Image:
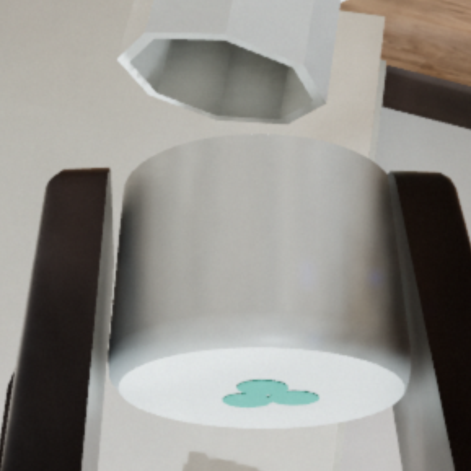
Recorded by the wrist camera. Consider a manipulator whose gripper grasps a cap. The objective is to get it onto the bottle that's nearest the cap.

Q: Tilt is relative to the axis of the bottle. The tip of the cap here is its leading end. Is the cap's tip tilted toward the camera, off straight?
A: No.
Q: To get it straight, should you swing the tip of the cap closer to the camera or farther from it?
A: closer
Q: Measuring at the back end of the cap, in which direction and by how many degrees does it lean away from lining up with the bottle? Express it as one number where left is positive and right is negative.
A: -11°
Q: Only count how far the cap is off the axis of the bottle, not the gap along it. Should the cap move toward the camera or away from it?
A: toward
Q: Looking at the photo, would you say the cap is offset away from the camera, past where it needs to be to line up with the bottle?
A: Yes
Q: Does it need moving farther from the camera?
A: No.
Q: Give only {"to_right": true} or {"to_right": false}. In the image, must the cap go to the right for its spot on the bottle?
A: {"to_right": false}
